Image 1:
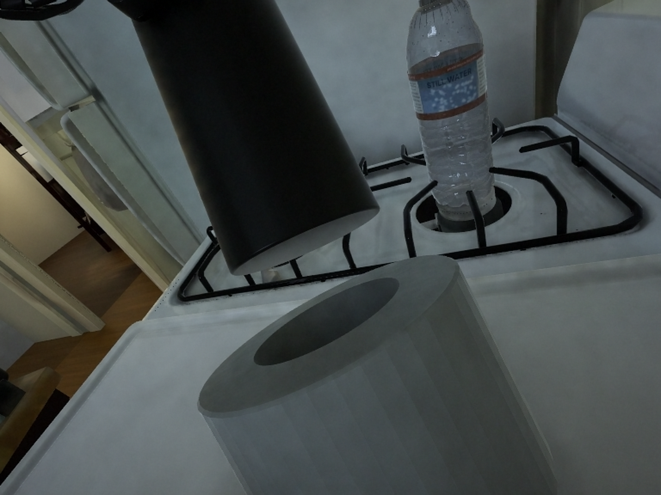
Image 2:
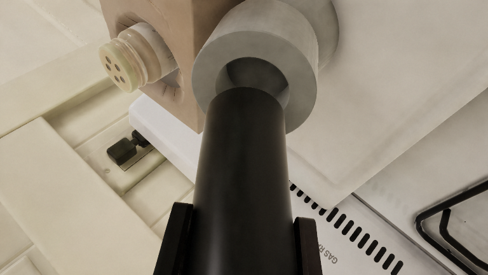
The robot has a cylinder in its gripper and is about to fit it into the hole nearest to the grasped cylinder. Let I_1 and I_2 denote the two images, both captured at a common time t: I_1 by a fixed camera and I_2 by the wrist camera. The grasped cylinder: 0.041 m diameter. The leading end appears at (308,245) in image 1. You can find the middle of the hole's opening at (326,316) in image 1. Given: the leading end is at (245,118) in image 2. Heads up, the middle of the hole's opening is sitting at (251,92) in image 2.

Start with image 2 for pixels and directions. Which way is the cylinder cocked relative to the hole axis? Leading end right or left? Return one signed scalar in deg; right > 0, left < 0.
-9
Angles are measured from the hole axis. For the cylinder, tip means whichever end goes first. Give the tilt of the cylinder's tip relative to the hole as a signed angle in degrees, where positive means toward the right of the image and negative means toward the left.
-9°
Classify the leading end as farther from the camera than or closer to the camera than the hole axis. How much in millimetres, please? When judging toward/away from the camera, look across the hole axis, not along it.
5 mm farther
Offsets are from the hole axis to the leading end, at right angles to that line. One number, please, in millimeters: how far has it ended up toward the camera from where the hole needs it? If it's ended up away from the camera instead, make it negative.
-5 mm
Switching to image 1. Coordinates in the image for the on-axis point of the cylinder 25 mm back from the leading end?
(270,160)
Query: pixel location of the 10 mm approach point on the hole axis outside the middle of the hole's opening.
(308,282)
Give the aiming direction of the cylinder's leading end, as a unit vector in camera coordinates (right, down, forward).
[0.41, 0.91, -0.10]
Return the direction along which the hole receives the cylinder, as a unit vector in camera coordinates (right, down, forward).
[0.46, 0.89, 0.05]
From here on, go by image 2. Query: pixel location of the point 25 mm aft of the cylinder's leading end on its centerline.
(243,153)
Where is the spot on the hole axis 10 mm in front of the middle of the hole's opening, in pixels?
(248,102)
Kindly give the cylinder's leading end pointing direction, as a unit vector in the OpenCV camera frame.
[0.03, -0.68, 0.73]
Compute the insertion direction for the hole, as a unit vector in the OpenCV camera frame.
[0.19, -0.64, 0.74]
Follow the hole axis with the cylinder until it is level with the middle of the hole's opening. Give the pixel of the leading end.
(251,99)
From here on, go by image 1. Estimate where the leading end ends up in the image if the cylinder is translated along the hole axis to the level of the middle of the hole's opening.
(342,308)
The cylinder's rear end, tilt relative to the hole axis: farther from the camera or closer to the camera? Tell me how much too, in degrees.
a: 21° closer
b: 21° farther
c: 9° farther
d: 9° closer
c
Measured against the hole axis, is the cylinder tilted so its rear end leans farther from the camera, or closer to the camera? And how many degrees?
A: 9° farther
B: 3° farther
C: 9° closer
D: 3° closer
A
